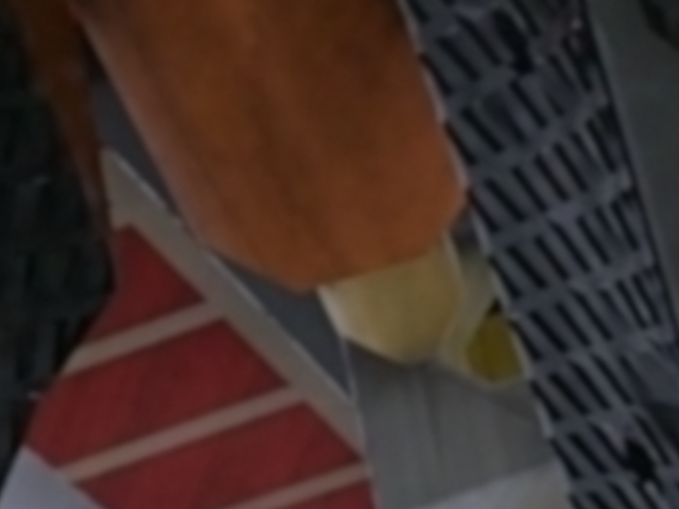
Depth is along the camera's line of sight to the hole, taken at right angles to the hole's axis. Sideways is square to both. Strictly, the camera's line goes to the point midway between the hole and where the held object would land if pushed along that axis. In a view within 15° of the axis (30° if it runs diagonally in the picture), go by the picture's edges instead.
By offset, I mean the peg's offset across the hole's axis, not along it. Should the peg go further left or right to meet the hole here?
right
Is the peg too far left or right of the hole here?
left
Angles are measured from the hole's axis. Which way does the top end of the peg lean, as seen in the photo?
Right
